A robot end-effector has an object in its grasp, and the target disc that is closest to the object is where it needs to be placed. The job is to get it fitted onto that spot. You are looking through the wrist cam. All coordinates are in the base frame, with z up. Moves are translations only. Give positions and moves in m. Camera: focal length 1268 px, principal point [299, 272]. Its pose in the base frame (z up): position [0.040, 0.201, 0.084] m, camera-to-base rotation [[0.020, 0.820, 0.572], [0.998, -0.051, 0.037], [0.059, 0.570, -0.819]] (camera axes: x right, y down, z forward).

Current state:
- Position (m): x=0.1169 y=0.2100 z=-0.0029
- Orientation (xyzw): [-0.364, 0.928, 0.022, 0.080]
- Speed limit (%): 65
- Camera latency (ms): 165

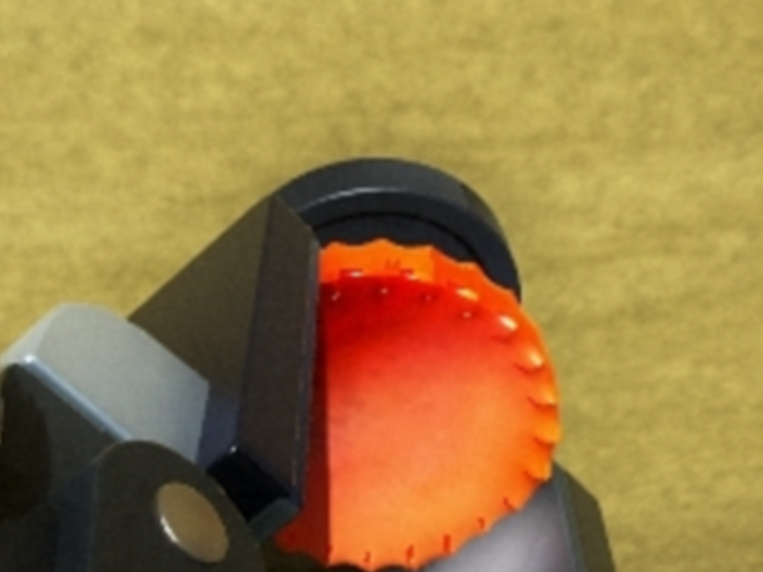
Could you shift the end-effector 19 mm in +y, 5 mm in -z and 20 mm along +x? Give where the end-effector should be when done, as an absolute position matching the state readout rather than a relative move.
x=0.1369 y=0.2290 z=-0.0079
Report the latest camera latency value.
165 ms
